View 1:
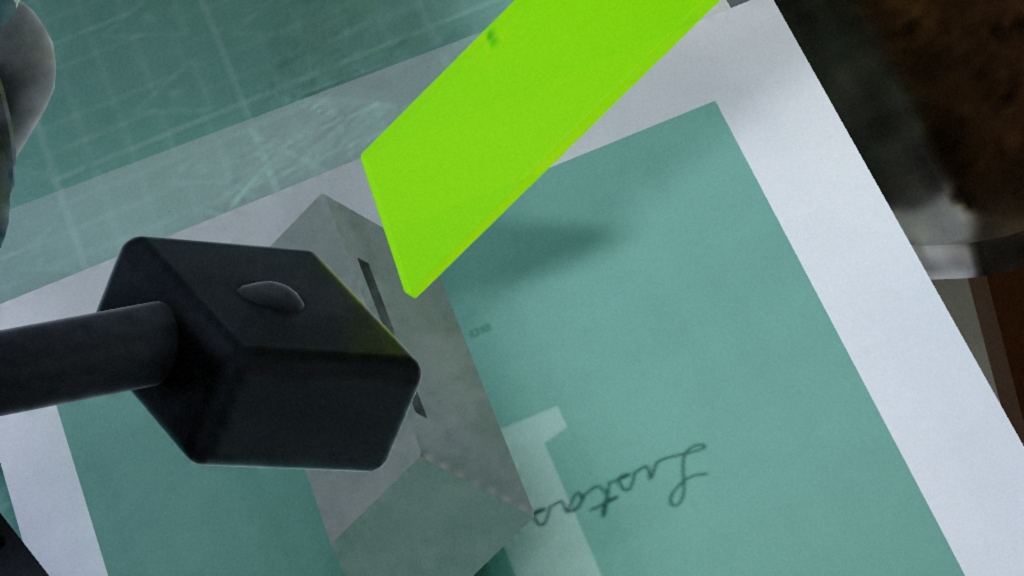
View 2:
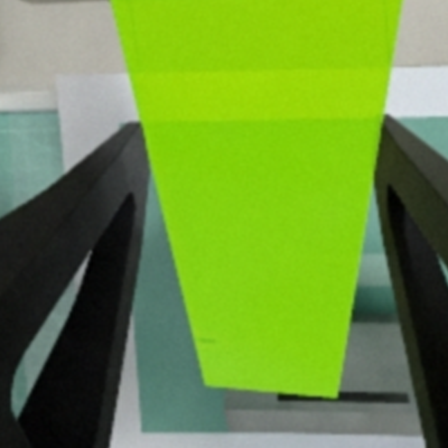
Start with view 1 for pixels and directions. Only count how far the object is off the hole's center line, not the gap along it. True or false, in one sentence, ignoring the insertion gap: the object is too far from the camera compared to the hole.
True, it is too far from the camera.
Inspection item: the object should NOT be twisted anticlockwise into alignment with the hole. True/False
False
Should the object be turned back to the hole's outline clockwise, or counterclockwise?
counterclockwise
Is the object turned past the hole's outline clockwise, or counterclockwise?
clockwise
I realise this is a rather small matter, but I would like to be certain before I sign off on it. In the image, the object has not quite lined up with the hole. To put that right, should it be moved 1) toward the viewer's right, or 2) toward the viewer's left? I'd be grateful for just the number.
1
